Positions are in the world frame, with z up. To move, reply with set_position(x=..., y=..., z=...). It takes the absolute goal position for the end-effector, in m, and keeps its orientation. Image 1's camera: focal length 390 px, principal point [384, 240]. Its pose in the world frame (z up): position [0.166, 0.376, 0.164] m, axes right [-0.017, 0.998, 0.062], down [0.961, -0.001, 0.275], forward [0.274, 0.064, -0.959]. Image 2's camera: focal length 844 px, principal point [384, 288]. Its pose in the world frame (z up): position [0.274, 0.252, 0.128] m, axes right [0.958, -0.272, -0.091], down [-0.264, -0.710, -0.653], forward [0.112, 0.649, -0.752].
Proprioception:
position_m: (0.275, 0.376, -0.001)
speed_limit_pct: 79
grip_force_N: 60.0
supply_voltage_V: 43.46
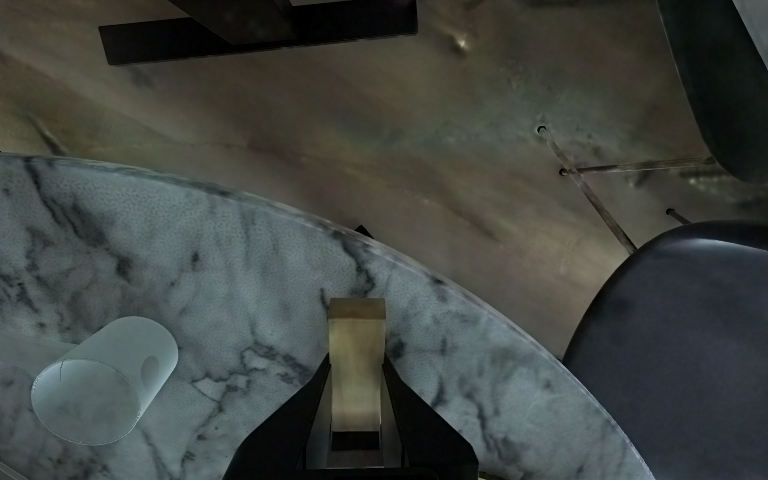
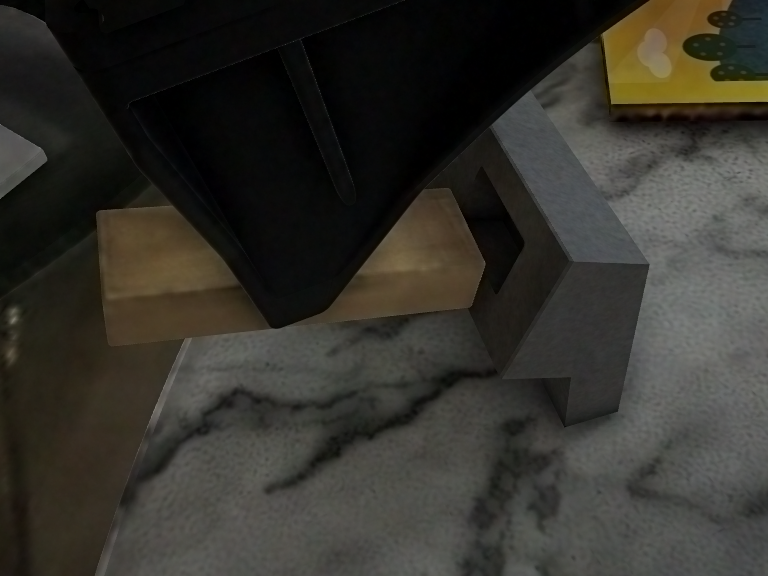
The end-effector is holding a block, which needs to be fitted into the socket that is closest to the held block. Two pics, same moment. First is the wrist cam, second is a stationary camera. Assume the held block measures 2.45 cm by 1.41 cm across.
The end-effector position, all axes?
(0.275, 0.376, -0.001)
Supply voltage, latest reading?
43.46 V
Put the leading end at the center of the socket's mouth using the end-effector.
set_position(x=0.281, y=0.375, z=0.003)
